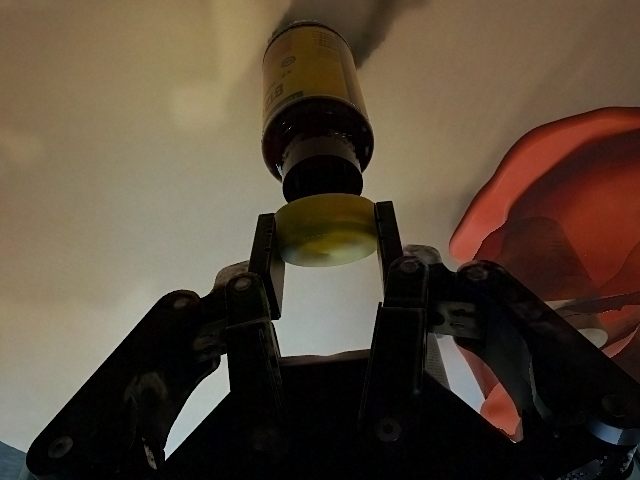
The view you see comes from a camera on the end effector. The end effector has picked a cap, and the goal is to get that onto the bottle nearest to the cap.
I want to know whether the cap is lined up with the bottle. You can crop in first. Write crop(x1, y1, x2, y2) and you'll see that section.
crop(230, 100, 420, 290)
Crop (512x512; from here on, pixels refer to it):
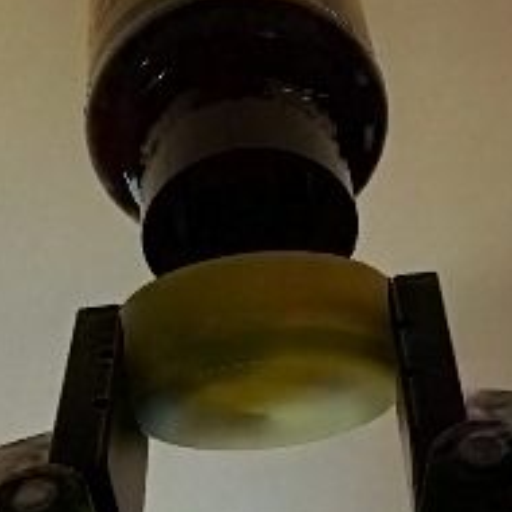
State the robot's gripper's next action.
Swing the cap's back end 23° toward the viewer, pivoting on its leading end. Move the cap 1.8 mm toward the viewer. Then push it straight on.
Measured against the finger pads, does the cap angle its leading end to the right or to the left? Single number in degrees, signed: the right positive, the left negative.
-1
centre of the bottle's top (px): (250, 237)
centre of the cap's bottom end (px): (256, 314)
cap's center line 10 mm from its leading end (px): (263, 379)
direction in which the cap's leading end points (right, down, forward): [-0.10, -0.93, 0.36]
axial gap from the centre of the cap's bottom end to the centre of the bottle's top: 14.9 mm
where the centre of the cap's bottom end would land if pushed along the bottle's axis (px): (249, 246)
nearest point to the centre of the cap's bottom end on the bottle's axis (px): (258, 304)
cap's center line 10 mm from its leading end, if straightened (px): (261, 364)
